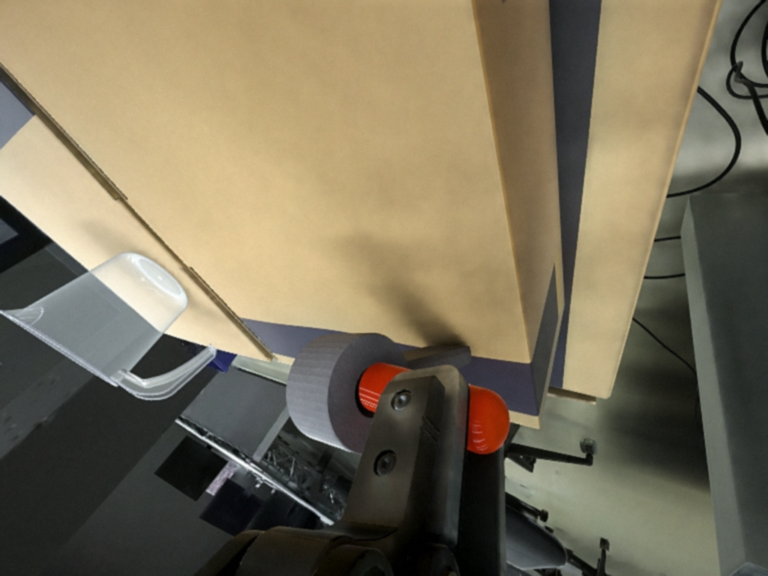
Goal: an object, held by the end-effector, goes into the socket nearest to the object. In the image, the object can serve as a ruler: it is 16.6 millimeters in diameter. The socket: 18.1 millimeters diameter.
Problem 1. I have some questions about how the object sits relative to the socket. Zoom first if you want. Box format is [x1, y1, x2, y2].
[300, 290, 530, 520]
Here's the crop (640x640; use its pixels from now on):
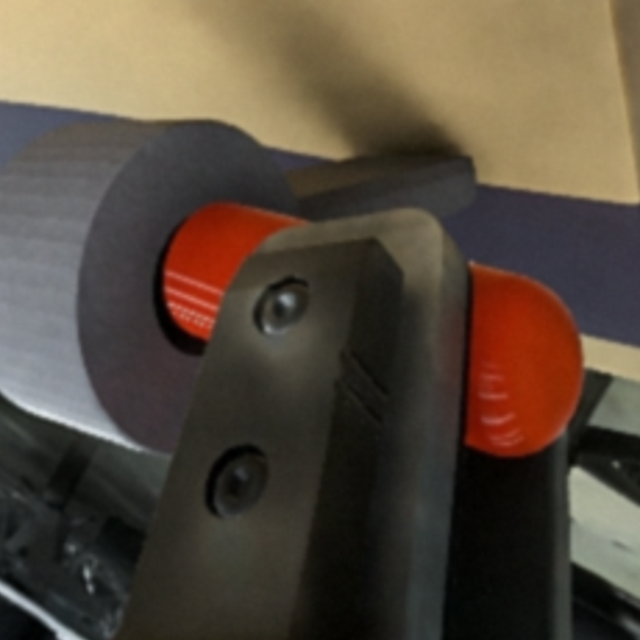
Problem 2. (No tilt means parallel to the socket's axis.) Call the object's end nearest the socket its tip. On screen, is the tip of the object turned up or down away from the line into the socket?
up
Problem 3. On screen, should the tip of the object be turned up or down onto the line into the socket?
down
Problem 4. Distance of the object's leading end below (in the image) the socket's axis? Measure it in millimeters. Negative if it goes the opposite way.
-1.9
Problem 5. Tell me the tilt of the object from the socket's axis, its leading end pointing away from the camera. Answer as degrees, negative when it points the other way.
3
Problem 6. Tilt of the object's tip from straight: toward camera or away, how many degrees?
Away, 3°
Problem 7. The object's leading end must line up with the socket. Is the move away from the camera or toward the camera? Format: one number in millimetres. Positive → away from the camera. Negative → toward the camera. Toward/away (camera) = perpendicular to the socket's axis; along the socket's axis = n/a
1.5
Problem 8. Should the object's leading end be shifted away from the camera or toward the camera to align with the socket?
Away
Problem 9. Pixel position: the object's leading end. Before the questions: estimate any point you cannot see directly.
[214, 267]
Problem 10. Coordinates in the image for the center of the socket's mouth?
[205, 281]
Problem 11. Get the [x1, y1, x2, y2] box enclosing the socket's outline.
[152, 210, 253, 355]
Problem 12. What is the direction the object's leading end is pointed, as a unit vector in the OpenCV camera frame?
[-0.66, 0.01, 0.75]
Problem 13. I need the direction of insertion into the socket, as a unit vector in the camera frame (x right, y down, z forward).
[-0.72, 0.11, 0.69]
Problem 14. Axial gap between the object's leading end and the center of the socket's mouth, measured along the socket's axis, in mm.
2.7 mm
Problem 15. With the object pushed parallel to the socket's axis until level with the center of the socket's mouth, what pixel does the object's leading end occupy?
[199, 265]
